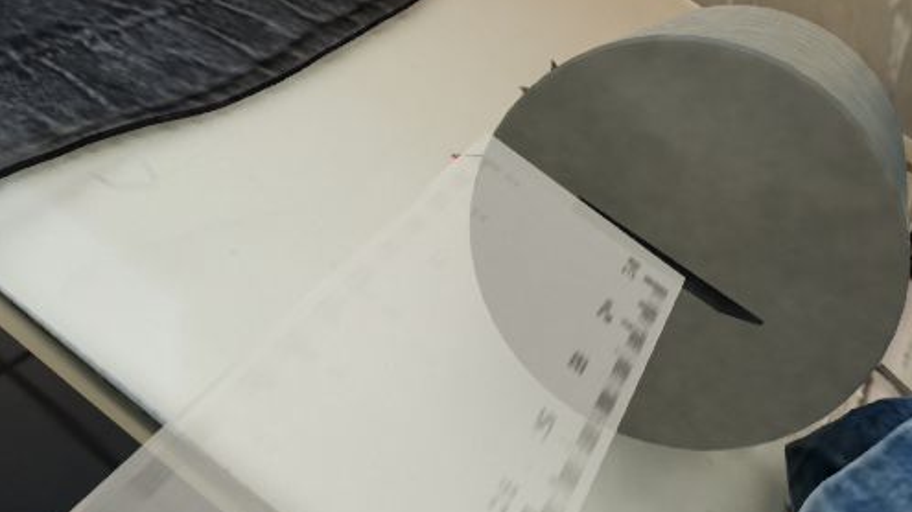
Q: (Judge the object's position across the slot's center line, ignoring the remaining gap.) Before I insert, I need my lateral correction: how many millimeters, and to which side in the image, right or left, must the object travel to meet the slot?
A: 8.4 mm, right
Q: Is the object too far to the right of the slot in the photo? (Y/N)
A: N
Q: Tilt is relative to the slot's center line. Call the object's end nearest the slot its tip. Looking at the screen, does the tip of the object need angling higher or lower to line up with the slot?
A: Lower
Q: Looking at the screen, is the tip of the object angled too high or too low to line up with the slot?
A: Too high
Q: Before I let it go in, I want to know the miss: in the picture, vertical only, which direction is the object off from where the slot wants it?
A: Up
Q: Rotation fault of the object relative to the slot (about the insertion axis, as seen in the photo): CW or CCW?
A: CW
